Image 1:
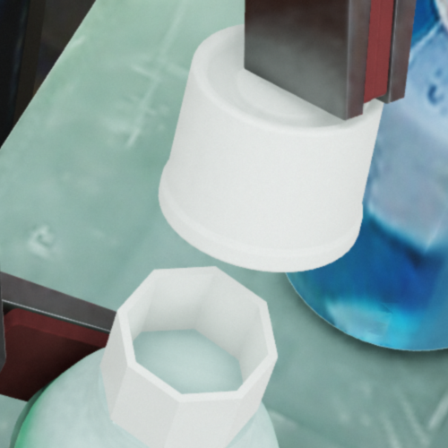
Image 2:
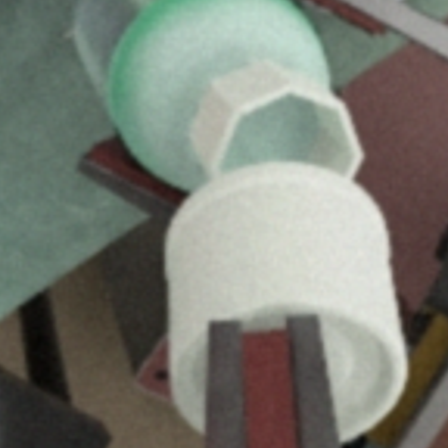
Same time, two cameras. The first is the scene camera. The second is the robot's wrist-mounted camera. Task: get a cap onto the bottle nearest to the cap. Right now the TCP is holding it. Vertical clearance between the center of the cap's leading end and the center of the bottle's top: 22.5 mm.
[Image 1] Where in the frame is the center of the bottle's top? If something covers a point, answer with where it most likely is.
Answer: (197, 333)
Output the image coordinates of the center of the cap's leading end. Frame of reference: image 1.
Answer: (257, 215)
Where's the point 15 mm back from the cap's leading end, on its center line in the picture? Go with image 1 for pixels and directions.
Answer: (275, 136)
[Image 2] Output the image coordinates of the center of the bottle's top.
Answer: (288, 161)
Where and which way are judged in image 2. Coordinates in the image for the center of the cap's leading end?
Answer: (275, 244)
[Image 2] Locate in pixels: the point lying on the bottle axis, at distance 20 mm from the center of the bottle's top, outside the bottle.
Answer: (330, 206)
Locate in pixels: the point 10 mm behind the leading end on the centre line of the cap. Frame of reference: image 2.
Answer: (280, 294)
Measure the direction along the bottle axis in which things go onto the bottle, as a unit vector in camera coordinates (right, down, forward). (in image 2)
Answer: [-0.23, -0.42, 0.88]
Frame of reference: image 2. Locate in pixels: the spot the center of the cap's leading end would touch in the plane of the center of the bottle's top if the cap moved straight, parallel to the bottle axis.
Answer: (235, 188)
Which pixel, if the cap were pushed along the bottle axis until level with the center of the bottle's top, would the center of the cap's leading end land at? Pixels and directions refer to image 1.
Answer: (230, 292)
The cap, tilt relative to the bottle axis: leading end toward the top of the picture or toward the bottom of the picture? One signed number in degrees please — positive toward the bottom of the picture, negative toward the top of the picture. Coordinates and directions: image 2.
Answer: -17.5
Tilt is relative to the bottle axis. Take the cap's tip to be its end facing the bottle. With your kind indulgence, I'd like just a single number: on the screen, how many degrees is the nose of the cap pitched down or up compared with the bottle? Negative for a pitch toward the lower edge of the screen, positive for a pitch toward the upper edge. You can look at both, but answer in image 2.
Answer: +17.5°
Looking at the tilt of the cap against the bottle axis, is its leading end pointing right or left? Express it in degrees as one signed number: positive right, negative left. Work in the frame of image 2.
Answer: 11.6
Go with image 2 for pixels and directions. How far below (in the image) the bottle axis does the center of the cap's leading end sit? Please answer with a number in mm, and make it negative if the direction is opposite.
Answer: 4.0
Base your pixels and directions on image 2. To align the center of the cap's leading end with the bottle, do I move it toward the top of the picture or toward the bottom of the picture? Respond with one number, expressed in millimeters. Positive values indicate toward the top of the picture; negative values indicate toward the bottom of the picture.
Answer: 4.0
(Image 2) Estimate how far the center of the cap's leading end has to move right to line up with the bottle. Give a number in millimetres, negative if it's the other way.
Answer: 8.8
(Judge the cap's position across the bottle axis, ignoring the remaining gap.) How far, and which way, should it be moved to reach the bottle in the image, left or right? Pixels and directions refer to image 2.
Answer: 8.8 mm right
